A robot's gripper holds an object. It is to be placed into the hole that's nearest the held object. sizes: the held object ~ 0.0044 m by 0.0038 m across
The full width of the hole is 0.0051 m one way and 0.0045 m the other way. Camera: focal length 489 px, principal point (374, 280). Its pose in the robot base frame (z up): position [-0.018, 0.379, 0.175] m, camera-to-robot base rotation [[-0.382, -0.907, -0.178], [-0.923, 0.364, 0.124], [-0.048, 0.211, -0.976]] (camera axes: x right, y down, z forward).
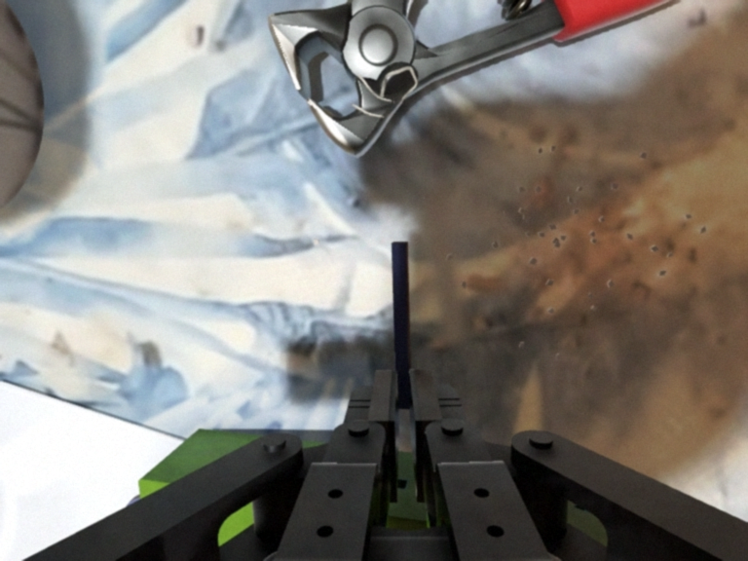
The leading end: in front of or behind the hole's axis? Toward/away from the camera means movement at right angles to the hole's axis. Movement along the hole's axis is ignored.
behind

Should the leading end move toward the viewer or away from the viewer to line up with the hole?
toward

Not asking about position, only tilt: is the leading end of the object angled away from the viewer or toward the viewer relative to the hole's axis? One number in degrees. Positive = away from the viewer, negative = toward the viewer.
-1

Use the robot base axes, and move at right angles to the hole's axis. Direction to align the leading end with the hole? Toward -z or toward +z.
+z

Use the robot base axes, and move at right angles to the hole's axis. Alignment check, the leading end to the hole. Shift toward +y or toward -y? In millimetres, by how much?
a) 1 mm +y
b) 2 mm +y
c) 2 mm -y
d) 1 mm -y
b

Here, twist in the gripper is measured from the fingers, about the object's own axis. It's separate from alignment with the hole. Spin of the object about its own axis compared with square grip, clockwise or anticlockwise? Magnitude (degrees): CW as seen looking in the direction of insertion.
Can't tell exactly from this view: probably between 20° clockwise and 8° anticlockwise. I'd look again from closer, or from another side.

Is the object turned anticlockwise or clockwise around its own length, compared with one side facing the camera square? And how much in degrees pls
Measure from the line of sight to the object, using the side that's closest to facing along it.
Unclear from this view: probably between 24° clockwise and 4° anticlockwise. A closer look or another angle would help.

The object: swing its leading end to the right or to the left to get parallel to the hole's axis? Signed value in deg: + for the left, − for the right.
1

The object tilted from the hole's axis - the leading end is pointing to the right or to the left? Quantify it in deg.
1° right

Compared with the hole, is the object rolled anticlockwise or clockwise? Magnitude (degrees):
Hard to tell from this view: somewhere between 22° clockwise and 6° anticlockwise. I'd look again from closer, or from another side.

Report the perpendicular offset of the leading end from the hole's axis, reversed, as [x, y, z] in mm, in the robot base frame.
[0.8, 2.0, 2.6]

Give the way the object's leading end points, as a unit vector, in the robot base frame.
[-0.94, 0.35, 0.01]

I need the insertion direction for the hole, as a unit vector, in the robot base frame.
[-0.93, 0.36, 0.00]
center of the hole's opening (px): (398, 483)
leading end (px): (403, 406)
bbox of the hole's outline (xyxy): [389, 478, 407, 489]
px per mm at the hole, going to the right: 3.1
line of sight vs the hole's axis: 55°
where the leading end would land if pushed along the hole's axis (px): (404, 478)
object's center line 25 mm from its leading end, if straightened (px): (402, 330)
